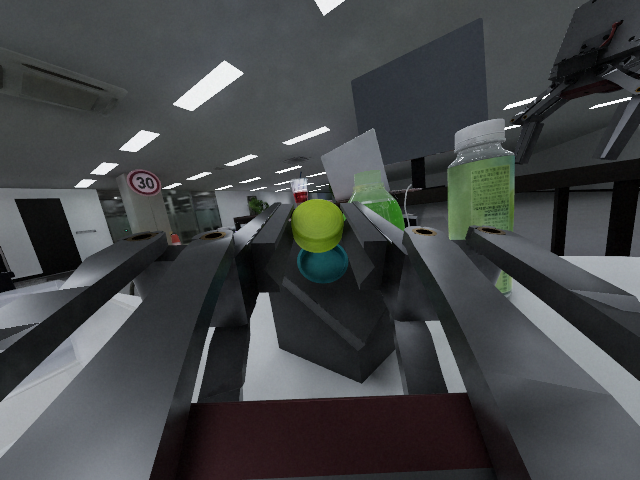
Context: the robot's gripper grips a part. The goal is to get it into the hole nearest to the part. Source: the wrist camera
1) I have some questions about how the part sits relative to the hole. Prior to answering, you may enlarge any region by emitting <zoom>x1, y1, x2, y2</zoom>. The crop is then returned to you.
<zoom>250, 200, 360, 310</zoom>
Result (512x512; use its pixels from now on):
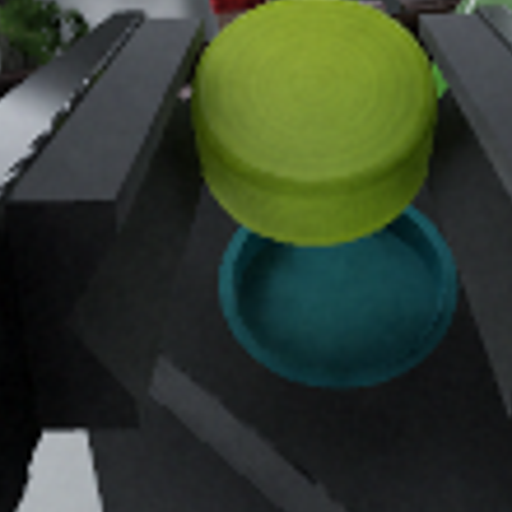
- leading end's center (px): (315, 142)
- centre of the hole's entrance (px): (338, 277)
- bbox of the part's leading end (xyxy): [200, 50, 430, 246]
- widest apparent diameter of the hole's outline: 212 px
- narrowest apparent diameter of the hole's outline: 181 px
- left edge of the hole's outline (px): (232, 275)
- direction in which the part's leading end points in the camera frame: [0.00, 0.50, 0.87]
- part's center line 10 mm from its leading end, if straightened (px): (314, 89)
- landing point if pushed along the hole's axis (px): (315, 268)

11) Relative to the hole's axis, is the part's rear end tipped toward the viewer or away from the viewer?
toward

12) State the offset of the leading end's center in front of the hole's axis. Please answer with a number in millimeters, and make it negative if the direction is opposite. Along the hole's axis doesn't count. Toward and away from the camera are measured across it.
-1.6
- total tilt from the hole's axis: 8 deg
